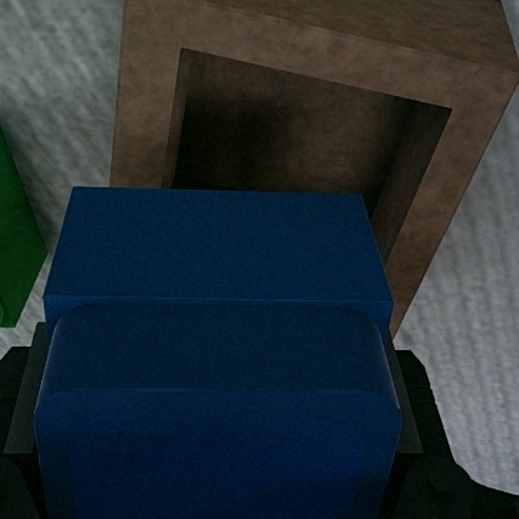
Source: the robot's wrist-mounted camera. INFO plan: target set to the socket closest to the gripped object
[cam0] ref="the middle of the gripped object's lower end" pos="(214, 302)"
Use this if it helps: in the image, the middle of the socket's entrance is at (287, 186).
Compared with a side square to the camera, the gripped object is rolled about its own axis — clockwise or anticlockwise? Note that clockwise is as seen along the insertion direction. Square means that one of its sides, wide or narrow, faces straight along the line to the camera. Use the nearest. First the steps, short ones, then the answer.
Across its leading end, its midline runs from (82, 299) to (343, 304)
Square to the camera, that would run from (82, 303) to (344, 300)
So it's rolled about 2° clockwise
So: clockwise

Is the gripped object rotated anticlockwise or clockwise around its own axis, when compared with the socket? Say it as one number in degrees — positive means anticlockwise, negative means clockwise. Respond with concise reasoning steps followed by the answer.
Across its leading end, its midline runs from (82, 299) to (343, 304)
Matched to the socket, that would run from (82, 286) to (340, 317)
So it's rolled about 8° anticlockwise
So: 8

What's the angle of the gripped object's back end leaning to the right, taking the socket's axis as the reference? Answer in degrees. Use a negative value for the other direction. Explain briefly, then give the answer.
Leading end at (214, 302)
50 mm back along its center line: (215, 471)
If it were straight, that would be at (177, 487)
The difference has a component of 35.5 px to the right
At about 5.24 px/mm, that's 35.5 / 5.24 = 6.8 mm
Its back end leans asin(6.8 / 50) = 8° that way, so its leading end points to the left
So: 8

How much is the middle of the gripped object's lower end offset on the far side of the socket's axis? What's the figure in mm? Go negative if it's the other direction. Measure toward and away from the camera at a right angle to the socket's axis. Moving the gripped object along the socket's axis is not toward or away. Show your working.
Leading end at (214, 302), socket at (287, 186)
Gap along the axis ≈ 32.0 mm
Pushed straight in, it lands at (231, 217)
Its miss has a component of 39.7 px further from the camera
Scale that way ≈ 2.95 px/mm
Offset = 39.7 / 2.95 = 13.5 mm
So: 13.5

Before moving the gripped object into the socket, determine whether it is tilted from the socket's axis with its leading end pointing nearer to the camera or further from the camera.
further

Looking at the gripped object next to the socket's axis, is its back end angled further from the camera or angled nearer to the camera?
nearer
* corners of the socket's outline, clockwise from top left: (180, 47), (453, 108), (372, 295), (152, 249)
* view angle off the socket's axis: 38 deg
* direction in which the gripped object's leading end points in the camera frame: [-0.05, -0.59, 0.81]
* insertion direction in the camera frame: [0.10, -0.67, 0.73]
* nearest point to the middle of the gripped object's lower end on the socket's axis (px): (277, 271)
